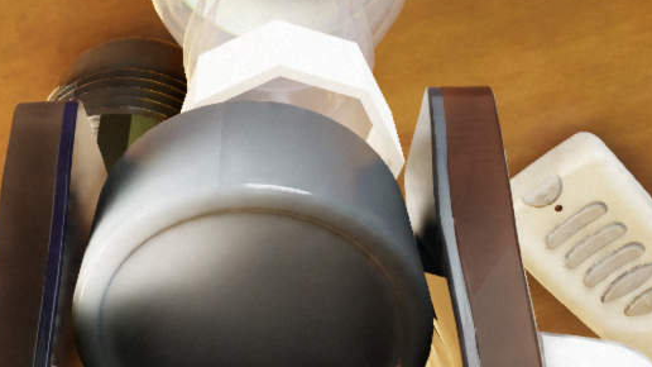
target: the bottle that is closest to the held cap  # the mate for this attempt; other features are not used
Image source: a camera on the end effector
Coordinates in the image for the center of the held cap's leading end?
(250, 234)
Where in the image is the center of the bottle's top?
(285, 169)
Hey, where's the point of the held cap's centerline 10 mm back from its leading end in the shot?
(251, 291)
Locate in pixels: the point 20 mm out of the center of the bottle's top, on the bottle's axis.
(292, 266)
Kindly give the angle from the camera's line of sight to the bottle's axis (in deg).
32
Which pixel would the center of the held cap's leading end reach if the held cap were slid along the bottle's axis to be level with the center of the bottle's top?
(249, 157)
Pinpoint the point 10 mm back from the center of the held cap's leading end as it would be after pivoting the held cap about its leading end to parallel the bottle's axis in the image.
(250, 291)
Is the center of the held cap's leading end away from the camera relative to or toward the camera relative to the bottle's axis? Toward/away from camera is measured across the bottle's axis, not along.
Toward
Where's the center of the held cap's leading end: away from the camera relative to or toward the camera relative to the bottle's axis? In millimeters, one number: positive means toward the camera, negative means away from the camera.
2.1
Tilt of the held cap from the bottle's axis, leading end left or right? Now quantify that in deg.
0°
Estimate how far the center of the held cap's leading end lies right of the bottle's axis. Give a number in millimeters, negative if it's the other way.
-4.5
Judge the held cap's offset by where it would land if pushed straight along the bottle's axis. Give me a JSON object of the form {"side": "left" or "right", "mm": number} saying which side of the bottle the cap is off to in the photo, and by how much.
{"side": "left", "mm": 4.5}
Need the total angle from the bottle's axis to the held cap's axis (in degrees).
0
